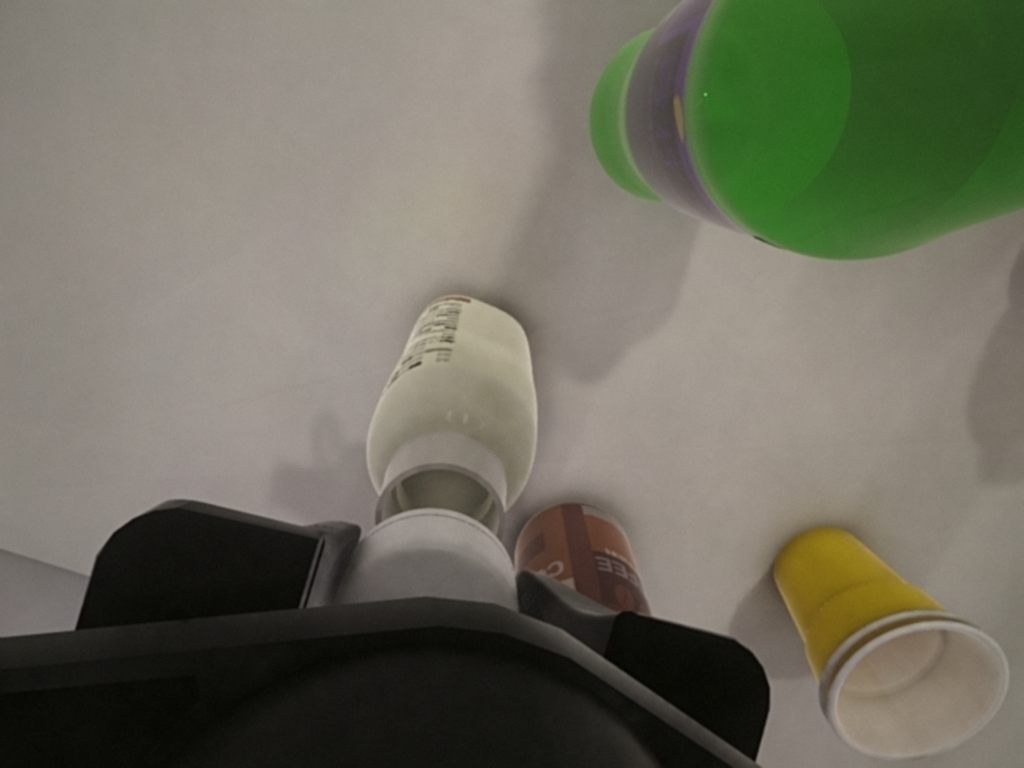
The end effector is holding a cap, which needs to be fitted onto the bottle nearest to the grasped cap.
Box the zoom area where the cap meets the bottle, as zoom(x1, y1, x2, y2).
zoom(270, 380, 570, 680)
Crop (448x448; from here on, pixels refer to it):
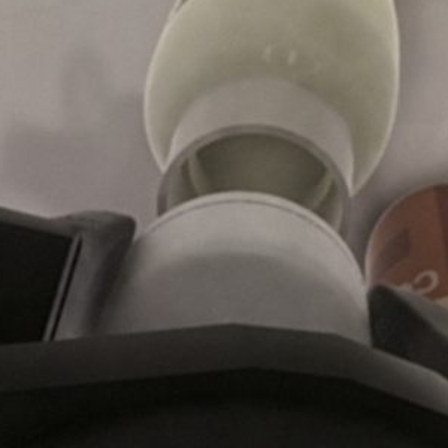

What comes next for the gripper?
Tilt the cap's rear end 12 degrees to the far side, pivoting on its leading end. Shift the cap 4 mm to the near side. Then guide it straight on.
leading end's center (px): x=238, y=314
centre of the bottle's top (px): x=254, y=210
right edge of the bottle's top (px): x=351, y=223
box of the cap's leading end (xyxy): [109, 192, 366, 431]
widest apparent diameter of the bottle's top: 195 px
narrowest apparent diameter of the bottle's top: 167 px
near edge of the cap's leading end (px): x=257, y=192
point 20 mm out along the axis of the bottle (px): x=243, y=283
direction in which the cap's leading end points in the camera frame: [-0.07, -0.16, 0.98]
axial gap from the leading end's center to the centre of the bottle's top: 22 mm
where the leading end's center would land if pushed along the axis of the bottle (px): x=251, y=232
